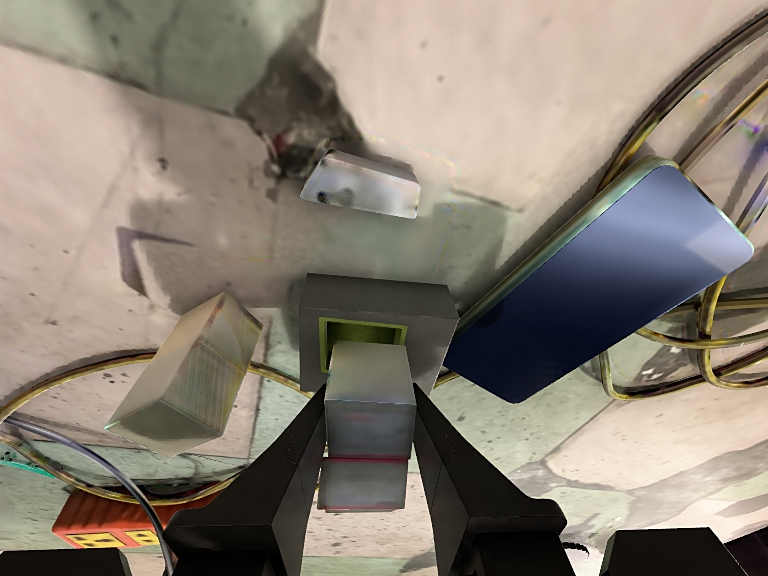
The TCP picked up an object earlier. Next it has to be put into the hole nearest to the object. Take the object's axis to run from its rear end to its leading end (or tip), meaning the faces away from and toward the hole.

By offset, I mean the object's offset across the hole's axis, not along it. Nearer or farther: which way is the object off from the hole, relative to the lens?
Farther
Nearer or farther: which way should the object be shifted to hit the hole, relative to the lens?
Nearer
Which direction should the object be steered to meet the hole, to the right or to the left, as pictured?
It should be steered to the left.
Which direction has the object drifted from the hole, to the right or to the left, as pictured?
It has drifted to the right.
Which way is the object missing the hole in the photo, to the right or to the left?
It's missing it to the right.
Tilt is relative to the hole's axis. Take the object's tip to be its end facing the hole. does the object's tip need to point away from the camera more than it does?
no
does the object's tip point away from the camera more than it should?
yes
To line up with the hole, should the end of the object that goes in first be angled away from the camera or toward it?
toward
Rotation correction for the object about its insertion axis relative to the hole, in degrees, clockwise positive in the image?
+3
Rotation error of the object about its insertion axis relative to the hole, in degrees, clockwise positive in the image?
-3
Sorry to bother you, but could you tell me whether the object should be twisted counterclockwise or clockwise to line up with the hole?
Clockwise
